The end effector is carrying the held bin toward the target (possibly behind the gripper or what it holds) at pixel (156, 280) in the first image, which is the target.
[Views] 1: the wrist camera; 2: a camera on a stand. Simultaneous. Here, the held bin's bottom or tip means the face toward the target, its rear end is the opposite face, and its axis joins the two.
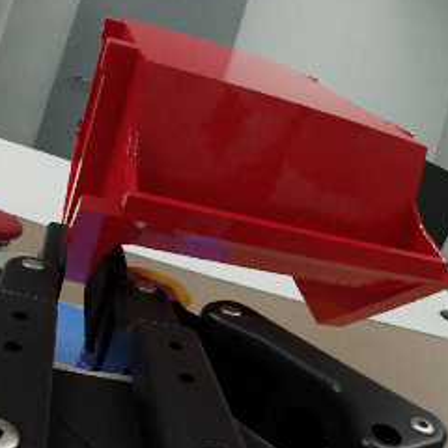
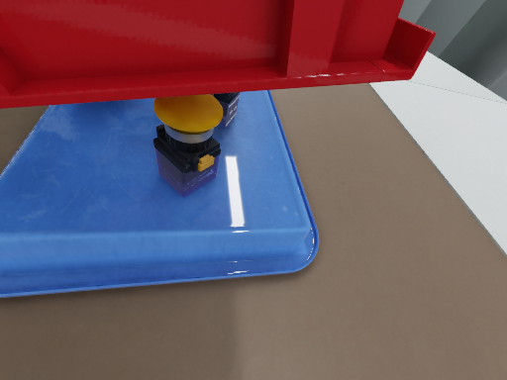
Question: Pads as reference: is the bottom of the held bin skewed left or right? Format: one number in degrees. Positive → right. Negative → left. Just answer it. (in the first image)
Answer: 0
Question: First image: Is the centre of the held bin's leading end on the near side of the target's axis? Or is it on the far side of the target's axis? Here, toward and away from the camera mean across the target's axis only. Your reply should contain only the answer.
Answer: Far side
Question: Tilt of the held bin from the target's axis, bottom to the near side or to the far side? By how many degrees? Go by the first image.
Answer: 14° to the far side
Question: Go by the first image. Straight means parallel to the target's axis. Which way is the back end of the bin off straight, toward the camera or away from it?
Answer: Toward the camera, by 14°.
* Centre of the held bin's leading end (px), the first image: (183, 214)
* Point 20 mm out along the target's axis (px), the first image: (171, 242)
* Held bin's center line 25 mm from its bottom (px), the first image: (200, 166)
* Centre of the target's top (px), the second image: (189, 102)
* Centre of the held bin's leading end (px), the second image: (196, 39)
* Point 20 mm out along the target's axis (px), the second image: (189, 67)
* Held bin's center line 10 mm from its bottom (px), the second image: (191, 11)
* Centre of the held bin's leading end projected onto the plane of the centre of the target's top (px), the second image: (194, 104)
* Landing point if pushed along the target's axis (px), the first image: (158, 279)
